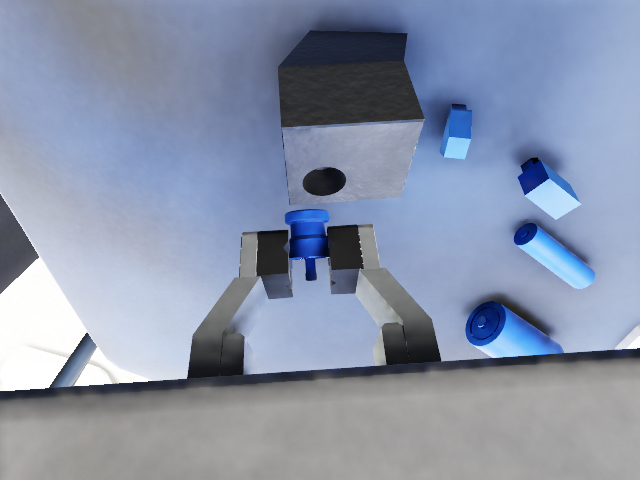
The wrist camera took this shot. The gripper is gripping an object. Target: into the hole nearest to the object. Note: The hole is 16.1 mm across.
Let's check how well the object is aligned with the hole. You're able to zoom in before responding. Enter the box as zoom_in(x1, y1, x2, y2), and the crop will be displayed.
zoom_in(170, 100, 390, 320)
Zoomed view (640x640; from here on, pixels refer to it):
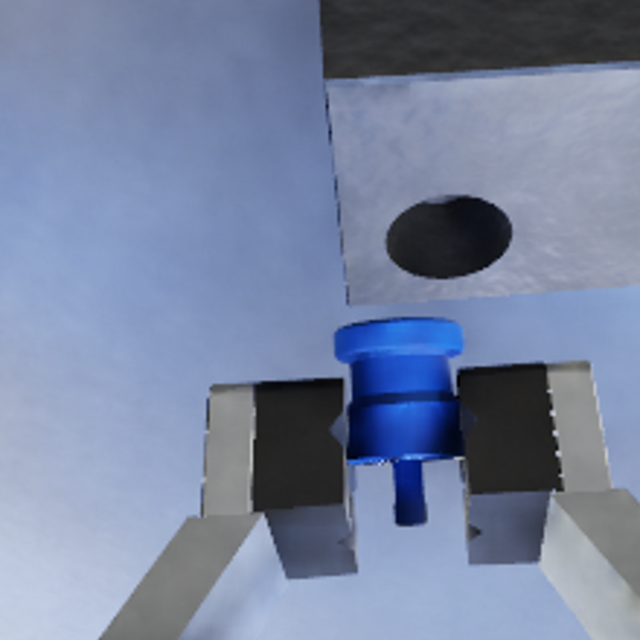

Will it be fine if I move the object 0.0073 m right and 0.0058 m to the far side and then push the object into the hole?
Not yet. Tilt the object's back end 2.6 deg right and 26.8 deg to the near side, pivoting on its leading end. Then make that move, and slide it straight in.

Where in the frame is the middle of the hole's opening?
x=449, y=239

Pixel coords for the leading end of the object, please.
x=397, y=327

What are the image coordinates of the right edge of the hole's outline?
x=512, y=232

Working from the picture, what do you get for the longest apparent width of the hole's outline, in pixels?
128 px

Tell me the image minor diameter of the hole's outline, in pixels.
82 px

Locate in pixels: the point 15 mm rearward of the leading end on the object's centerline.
x=406, y=459

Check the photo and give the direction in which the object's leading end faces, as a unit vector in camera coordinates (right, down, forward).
[-0.07, -0.99, 0.08]

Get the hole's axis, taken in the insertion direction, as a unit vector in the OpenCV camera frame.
[-0.09, -0.85, 0.52]

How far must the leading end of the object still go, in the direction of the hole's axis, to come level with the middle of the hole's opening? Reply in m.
0.0169 m

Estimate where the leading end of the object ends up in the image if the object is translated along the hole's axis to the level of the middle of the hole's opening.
x=387, y=215
